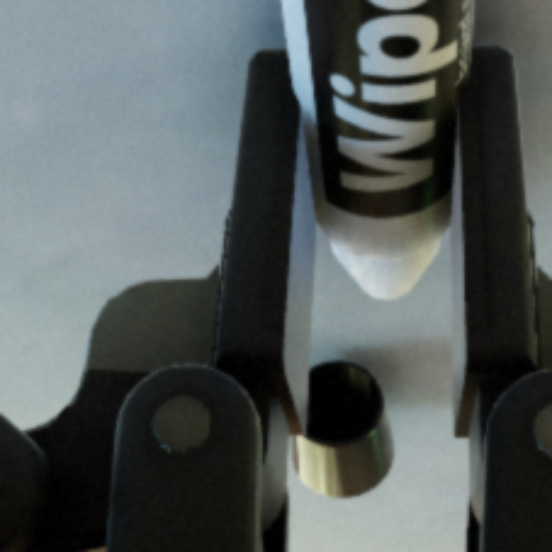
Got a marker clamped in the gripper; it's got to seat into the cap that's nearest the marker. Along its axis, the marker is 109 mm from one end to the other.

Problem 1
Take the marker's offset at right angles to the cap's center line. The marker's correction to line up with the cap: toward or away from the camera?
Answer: Toward
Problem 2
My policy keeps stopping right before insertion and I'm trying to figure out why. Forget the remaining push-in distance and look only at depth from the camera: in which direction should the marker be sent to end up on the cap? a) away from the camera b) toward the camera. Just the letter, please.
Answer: b
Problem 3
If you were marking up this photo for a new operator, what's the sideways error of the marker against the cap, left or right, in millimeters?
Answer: Right, 9.0 mm
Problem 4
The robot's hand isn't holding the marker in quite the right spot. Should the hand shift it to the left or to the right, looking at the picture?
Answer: It should shift it to the left.
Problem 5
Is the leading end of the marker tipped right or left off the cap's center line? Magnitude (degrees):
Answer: 0 degrees
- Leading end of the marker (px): (387, 274)
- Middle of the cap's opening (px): (336, 402)
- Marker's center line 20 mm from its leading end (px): (384, 186)
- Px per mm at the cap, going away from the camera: 5.3
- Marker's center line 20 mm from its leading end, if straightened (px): (385, 185)
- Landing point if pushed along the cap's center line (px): (389, 391)
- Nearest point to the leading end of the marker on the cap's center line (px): (321, 287)
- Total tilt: 1 degree
